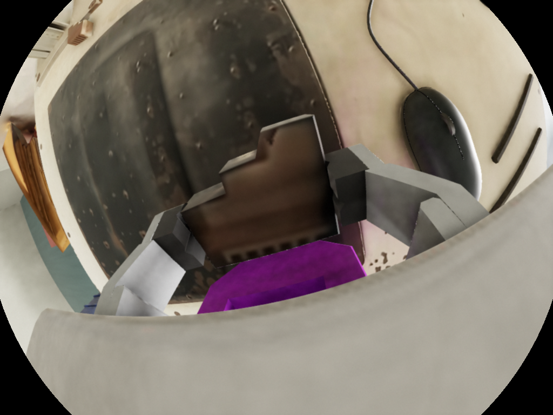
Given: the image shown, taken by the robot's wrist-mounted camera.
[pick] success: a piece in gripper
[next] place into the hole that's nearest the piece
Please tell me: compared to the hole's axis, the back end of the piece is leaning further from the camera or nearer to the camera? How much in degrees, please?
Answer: nearer, 9°

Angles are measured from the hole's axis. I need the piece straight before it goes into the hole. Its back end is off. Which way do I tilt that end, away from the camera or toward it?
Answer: Away from the camera.

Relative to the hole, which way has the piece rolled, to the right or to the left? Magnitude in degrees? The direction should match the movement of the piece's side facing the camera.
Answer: right, 2°

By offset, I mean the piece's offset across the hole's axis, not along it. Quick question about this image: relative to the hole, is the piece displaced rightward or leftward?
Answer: It's displaced rightward.

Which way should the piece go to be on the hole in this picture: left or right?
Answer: left
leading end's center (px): (273, 241)
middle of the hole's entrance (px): (271, 301)
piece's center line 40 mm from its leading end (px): (232, 141)
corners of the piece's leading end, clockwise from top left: (222, 245), (328, 213), (340, 235), (214, 269)
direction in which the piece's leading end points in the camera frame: [0.32, 0.84, 0.43]
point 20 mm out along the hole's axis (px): (252, 268)
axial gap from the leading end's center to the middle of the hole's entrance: 27.1 mm
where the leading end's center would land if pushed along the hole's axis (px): (296, 290)
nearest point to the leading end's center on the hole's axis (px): (244, 254)
